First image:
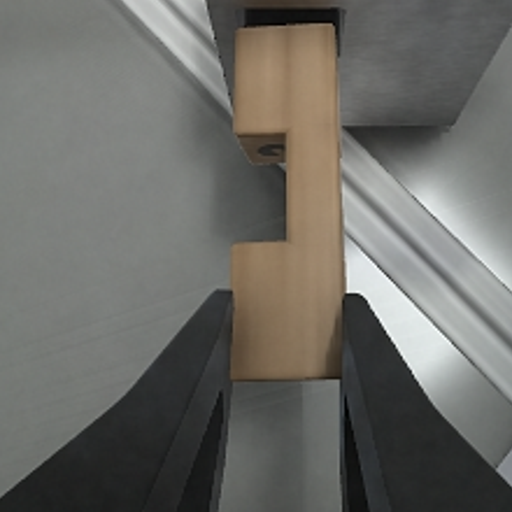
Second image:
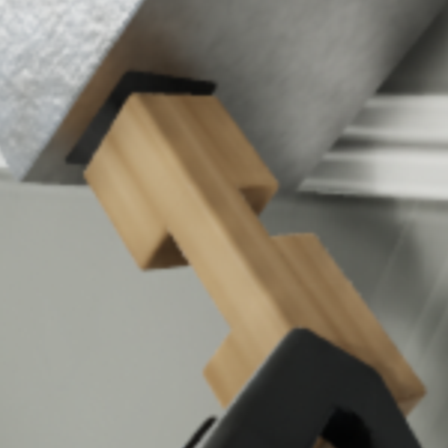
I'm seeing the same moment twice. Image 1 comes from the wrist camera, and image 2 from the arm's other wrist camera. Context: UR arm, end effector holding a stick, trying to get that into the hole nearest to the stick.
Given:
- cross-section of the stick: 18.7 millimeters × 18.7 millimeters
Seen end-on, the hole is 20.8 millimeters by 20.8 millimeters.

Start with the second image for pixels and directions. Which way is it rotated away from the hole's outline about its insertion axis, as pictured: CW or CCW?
CCW
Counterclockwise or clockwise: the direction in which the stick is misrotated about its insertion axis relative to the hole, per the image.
counterclockwise
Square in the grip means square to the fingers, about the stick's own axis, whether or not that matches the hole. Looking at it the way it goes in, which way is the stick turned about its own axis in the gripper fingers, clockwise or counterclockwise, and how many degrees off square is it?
5° counterclockwise
